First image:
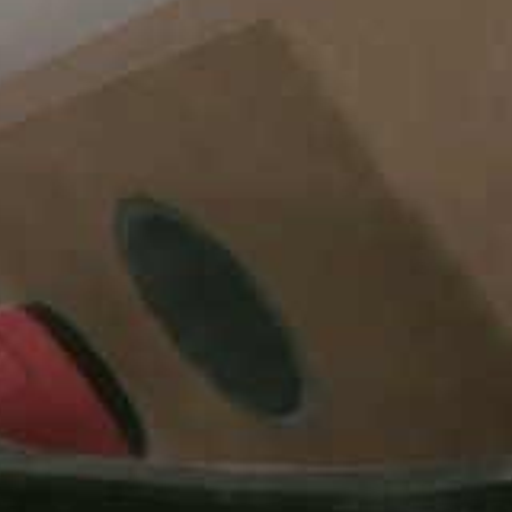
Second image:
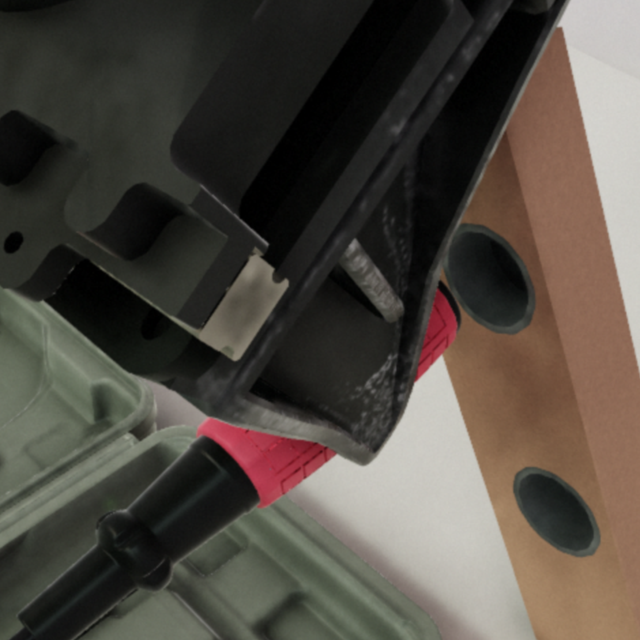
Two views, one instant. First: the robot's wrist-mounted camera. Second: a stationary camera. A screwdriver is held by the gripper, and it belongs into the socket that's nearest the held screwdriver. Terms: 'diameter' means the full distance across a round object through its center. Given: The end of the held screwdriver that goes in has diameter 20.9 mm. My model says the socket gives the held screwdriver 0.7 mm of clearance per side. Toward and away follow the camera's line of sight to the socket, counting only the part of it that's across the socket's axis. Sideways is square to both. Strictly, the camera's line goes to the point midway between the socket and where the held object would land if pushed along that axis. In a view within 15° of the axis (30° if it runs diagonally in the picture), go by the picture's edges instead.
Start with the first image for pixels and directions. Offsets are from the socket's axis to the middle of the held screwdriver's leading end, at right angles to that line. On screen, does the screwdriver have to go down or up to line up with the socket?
Down

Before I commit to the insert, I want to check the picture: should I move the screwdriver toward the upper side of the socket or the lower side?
Move it toward the lower side in the picture.

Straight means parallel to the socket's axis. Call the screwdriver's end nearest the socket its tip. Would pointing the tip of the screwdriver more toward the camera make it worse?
Yes

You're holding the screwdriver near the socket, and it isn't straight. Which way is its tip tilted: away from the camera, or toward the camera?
toward

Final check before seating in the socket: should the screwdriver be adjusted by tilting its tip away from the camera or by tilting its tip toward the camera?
It should be adjusted by tilting its tip 7° away from the camera.

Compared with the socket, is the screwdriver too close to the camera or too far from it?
Too close

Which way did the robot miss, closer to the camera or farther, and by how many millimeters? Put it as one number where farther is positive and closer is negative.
-3 mm

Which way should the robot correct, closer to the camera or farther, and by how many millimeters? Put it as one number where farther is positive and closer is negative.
+3 mm

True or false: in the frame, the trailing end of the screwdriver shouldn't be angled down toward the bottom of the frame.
False

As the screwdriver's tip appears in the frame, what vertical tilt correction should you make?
Tip tilted up

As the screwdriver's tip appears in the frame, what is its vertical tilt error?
Tip tilted down
